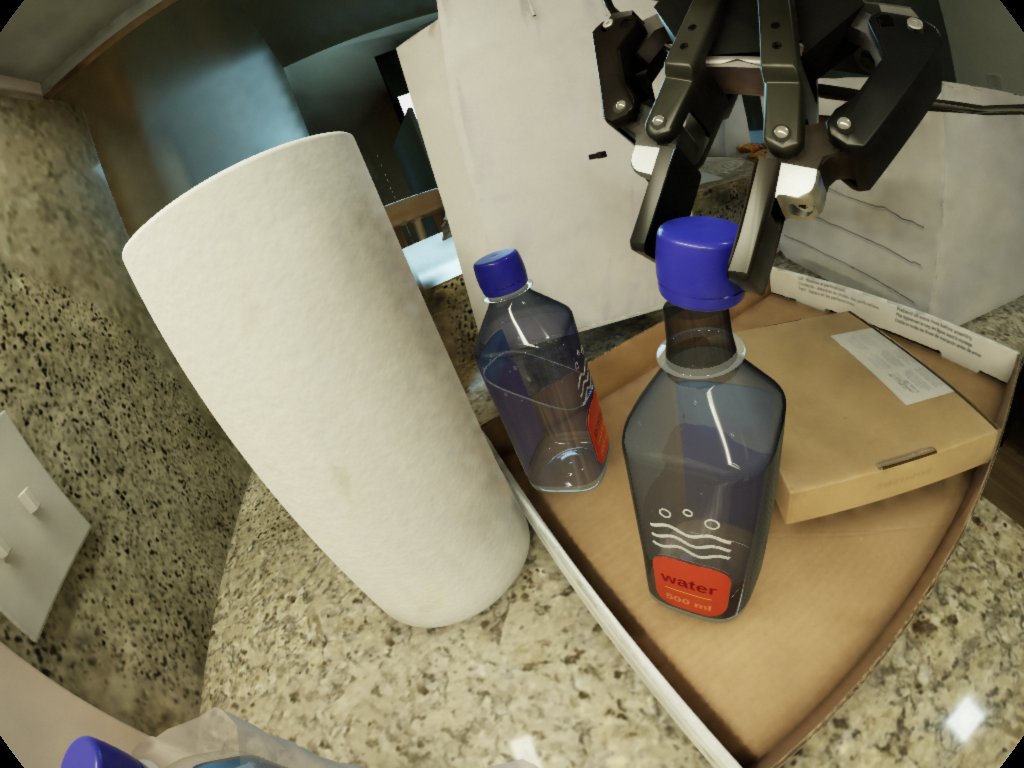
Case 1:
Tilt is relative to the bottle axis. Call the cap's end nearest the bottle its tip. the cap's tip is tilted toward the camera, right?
no
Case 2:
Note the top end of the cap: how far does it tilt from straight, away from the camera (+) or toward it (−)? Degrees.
-3.0°
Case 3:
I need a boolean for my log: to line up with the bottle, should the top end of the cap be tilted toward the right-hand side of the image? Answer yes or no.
no
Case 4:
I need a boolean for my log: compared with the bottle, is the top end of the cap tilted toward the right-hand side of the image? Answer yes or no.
yes
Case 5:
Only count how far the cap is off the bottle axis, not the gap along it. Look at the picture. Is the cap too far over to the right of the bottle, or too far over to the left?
right
